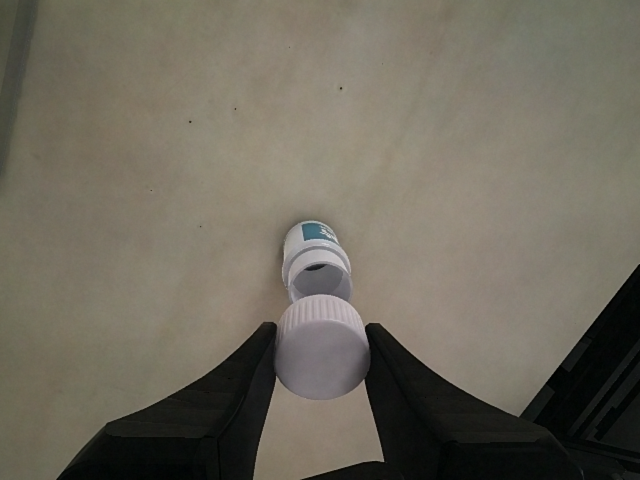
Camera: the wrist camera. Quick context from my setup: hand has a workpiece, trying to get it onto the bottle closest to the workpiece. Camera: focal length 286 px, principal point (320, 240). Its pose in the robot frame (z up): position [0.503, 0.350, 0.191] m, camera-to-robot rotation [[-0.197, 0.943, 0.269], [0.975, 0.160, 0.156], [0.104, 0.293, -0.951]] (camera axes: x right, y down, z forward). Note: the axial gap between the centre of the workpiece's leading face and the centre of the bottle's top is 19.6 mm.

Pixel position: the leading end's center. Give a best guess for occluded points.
(320, 332)
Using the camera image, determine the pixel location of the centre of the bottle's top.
(321, 291)
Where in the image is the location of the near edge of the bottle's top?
(315, 261)
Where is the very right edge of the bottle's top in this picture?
(353, 284)
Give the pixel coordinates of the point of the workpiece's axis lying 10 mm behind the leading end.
(321, 348)
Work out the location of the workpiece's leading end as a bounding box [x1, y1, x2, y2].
[277, 293, 363, 368]
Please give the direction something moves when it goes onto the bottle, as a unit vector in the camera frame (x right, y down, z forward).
[-0.10, -0.29, 0.95]
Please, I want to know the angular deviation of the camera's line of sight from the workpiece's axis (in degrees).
34 deg
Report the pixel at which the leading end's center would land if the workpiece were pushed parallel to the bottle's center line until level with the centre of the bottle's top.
(316, 308)
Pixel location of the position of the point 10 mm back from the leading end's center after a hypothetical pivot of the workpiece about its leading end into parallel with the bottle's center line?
(323, 348)
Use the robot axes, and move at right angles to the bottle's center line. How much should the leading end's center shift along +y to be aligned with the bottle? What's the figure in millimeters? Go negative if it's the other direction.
0.7
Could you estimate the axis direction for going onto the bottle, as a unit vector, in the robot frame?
[0.00, 0.00, -1.00]
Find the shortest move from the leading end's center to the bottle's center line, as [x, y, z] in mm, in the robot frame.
[-9.1, 0.7, 0.0]
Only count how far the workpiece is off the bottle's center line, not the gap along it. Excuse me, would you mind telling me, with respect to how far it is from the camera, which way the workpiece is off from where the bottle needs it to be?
Too far from the camera
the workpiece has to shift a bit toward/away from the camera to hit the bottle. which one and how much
toward, 8.2 mm
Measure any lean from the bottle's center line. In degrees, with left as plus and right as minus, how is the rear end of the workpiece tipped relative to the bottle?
+4°
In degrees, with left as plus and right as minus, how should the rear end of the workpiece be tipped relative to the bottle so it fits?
-4°
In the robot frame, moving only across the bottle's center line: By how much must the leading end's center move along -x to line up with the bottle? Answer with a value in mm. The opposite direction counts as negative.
9.1
